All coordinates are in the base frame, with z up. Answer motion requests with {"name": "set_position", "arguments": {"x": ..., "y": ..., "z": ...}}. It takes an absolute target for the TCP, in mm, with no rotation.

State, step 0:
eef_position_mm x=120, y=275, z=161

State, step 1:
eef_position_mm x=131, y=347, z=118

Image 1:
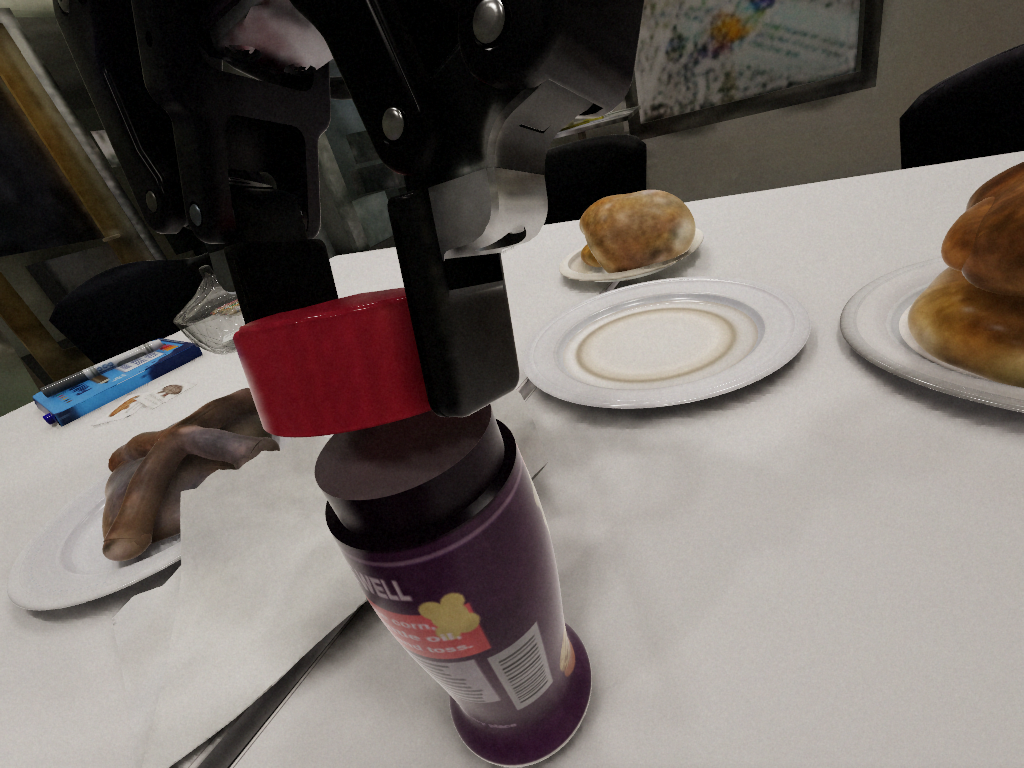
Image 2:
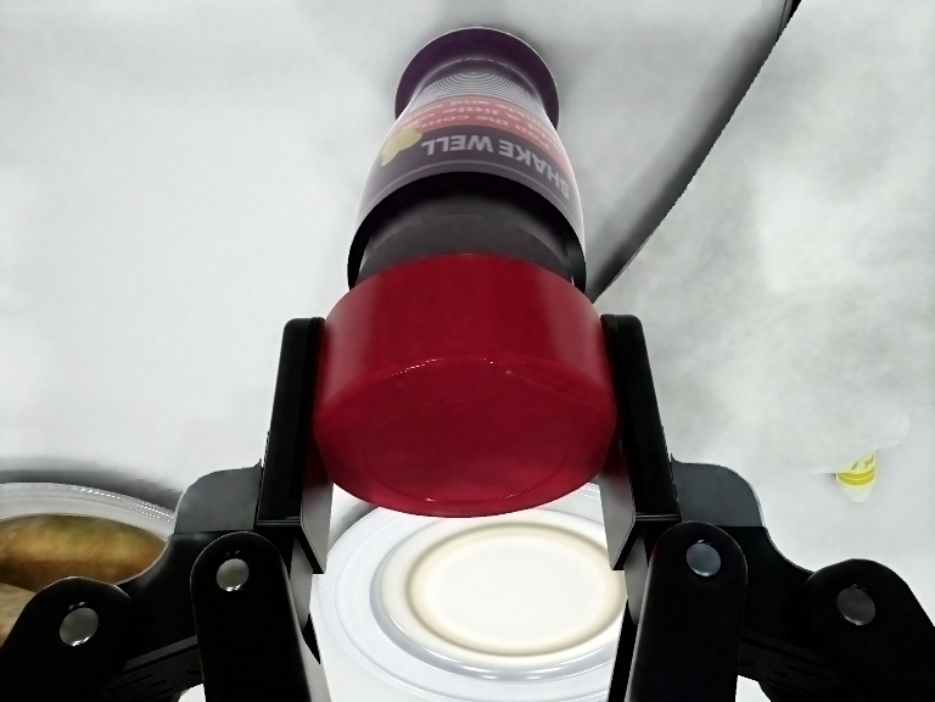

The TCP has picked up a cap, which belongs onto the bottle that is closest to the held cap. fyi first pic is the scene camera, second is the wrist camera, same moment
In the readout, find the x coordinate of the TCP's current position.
131 mm
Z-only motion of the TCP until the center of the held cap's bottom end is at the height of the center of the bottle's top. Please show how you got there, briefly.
Now at x=131, y=347, z=118
Move by x=0, y=0, z=-11
x: 131 + 0 = 131
y: 347 + 0 = 347
z: 118 - 11 = 107
So: {"name": "set_position", "arguments": {"x": 131, "y": 347, "z": 107}}
